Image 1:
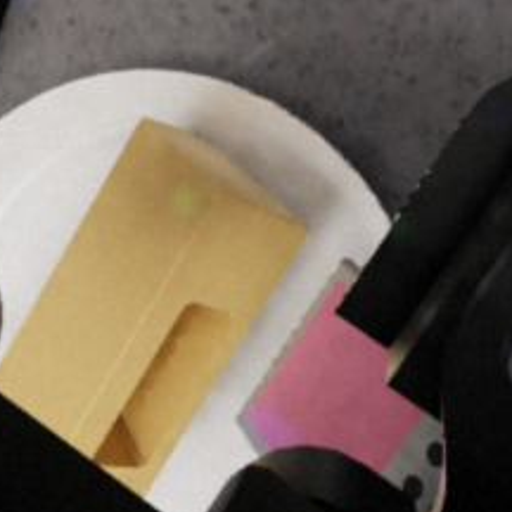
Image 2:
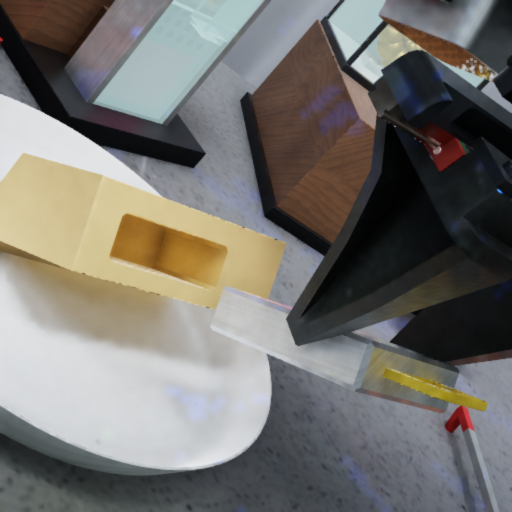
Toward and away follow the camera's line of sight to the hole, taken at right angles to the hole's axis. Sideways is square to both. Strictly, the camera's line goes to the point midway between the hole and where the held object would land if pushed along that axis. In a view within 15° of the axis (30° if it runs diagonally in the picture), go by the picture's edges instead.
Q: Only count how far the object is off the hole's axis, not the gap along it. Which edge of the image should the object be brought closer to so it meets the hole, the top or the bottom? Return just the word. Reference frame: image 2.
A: top
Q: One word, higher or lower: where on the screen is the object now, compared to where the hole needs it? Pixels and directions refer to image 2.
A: lower
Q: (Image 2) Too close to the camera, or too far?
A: Too far.
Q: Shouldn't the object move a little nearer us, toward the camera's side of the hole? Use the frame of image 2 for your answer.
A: Yes
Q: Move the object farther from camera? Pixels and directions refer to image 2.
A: No
